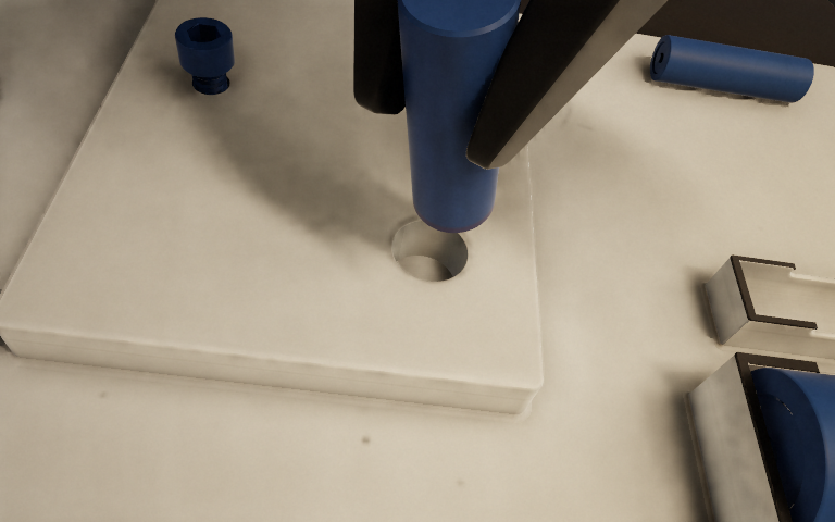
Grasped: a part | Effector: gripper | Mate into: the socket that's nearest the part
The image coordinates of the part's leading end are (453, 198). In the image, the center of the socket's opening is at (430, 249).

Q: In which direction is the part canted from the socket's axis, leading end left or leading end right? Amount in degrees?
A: right, 8°
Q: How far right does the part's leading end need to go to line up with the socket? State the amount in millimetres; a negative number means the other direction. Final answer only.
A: -1.9
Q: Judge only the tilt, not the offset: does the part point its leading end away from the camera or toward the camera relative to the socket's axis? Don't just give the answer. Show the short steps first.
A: If it were straight, the part would be seen about 43° from end-on
It's seen about 33° from end-on
Its back end leans 43 - 33 = 10° toward the camera, so its leading end points away from the camera
=> away
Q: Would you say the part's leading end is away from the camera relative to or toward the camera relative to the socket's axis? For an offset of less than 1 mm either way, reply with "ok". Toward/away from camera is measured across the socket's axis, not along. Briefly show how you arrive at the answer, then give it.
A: Leading end at (453, 198), socket at (430, 249)
Gap along the axis ≈ 19.3 mm
Pushed straight in, it lands at (436, 256)
Its miss has a component of 5.2 px toward the camera
Scale that way ≈ 3.57 px/mm
Offset = 5.2 / 3.57 = 1.5 mm
=> toward
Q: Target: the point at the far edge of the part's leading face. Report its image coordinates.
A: (461, 166)
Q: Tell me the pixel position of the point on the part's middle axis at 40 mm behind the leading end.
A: (457, 42)
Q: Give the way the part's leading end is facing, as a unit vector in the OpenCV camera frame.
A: [0.04, 0.46, 0.89]
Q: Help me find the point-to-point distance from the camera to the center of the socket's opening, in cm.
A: 14.2 cm
